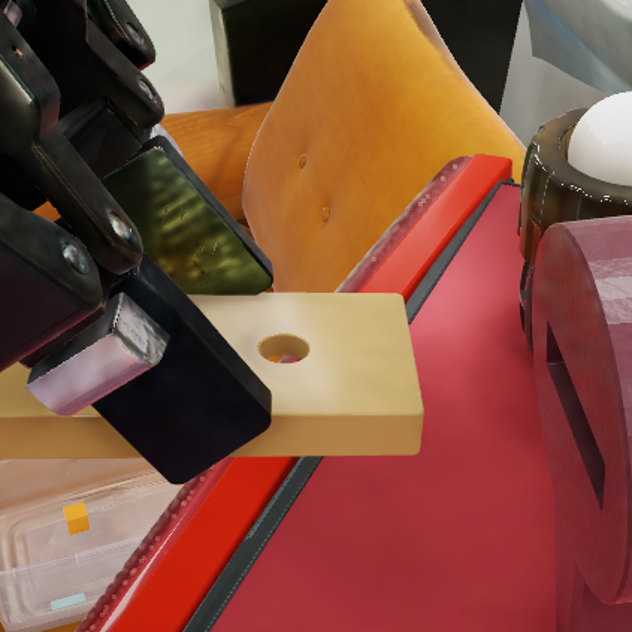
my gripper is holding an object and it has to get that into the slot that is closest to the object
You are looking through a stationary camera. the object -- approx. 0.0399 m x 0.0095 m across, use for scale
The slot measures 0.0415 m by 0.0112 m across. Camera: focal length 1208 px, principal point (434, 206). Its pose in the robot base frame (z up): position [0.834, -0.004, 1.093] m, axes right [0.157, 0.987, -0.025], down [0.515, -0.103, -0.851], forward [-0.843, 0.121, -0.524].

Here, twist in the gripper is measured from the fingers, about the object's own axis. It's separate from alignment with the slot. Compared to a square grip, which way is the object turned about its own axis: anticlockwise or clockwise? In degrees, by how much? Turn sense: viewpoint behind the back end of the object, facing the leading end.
Clockwise, 1 degree
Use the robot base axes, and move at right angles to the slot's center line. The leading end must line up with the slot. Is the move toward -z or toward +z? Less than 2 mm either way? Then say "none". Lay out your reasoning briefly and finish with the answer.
Move toward the bottom of the picture ≈ 11.2 mm, along [0.65, 0.00, -0.76]
Move further from the camera ≈ -10.9 mm, along [-0.76, 0.00, -0.65]
z: 11.2 × -0.76 + -10.9 × -0.65 = -1.4 mm
=> none
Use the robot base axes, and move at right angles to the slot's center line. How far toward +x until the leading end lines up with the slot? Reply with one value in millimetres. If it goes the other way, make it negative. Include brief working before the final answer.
Move toward the bottom of the picture ≈ 11.2 mm, along [0.65, 0.00, -0.76]
Move further from the camera ≈ -10.9 mm, along [-0.76, 0.00, -0.65]
x: 11.2 × 0.65 + -10.9 × -0.76 = 15.6 mm
=> +15.6
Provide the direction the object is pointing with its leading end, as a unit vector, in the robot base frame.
[0.04, 0.99, -0.12]
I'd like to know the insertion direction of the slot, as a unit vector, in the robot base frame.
[0.00, 1.00, 0.00]
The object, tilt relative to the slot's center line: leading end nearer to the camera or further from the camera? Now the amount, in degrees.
Further, 3 degrees
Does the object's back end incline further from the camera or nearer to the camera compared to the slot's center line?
Nearer
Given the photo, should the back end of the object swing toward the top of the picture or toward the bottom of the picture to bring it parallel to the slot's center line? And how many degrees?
Down, 7 degrees
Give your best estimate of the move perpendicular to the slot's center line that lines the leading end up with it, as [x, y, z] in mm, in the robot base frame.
[15.6, 0.0, -1.4]
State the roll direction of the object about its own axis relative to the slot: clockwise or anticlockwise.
Anticlockwise
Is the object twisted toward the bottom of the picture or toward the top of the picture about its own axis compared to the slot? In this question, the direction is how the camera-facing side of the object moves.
Up
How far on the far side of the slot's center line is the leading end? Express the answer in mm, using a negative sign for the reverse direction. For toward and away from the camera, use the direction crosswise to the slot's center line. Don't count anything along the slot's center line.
+10.9
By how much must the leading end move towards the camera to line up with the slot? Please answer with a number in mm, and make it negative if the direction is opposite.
+10.9
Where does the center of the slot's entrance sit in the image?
(573, 409)
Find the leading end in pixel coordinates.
(411, 369)
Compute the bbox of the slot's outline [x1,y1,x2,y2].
[546, 318, 605, 513]
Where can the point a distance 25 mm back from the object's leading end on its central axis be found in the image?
(280, 369)
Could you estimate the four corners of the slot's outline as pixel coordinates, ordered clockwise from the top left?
(547, 318), (605, 465), (602, 513), (546, 363)
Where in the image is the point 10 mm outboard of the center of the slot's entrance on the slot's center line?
(520, 416)
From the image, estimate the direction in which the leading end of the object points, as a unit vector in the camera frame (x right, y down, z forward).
[0.99, 0.02, 0.15]
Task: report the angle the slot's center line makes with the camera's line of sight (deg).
78 degrees
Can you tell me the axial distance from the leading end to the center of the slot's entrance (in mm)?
28.0 mm
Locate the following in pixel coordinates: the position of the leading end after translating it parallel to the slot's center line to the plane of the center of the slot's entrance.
(553, 351)
